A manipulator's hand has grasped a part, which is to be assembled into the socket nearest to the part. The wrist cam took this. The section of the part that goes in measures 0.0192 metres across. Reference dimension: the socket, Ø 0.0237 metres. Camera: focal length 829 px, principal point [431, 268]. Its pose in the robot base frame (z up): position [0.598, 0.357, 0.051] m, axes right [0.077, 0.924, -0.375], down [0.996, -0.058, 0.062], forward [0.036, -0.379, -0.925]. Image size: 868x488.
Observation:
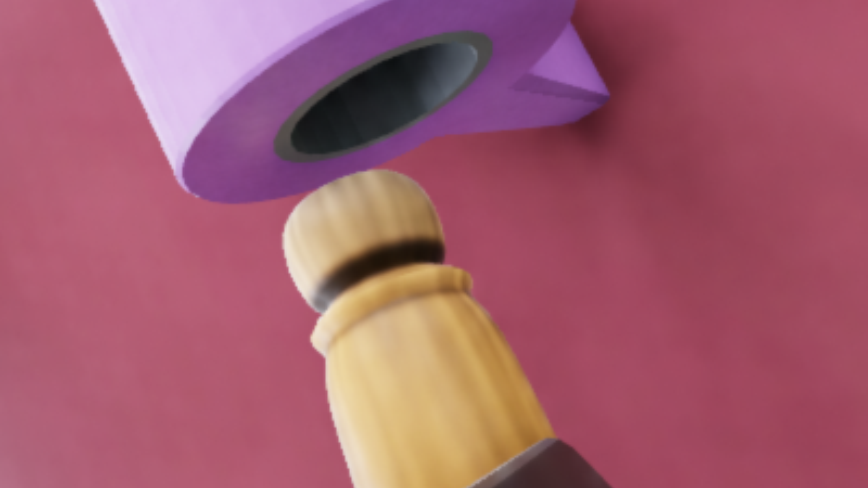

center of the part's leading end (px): [349, 205]
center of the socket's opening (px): [385, 102]
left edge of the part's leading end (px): [283, 235]
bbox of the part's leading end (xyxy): [279, 162, 415, 244]
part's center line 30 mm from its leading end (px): [445, 440]
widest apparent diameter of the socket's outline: 209 px
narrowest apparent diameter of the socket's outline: 67 px
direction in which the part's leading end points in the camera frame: [-0.38, -0.85, 0.36]
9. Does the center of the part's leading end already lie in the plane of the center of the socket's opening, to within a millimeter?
no
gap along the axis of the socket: 8.2 mm
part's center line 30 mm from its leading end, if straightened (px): [461, 436]
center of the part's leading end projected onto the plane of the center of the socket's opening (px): [319, 145]
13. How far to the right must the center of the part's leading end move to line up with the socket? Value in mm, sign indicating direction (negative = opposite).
9.2
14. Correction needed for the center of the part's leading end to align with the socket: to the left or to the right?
right
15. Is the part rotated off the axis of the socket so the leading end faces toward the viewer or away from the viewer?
away
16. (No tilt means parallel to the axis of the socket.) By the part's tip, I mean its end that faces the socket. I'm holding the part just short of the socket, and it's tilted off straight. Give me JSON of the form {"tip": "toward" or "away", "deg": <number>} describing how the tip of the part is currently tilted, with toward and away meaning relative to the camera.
{"tip": "away", "deg": 14}
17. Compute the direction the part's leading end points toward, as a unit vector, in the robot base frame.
[-0.87, -0.43, -0.25]
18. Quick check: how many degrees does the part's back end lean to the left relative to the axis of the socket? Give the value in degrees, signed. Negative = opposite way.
3
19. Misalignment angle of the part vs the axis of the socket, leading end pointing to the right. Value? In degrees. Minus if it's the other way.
3
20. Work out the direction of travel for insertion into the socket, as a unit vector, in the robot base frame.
[-0.92, -0.40, 0.00]
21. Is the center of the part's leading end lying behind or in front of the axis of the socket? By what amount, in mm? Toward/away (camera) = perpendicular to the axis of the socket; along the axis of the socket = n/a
behind, 3.7 mm
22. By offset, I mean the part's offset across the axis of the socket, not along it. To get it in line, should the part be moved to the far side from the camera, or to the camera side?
To the camera side, 3.7 mm.
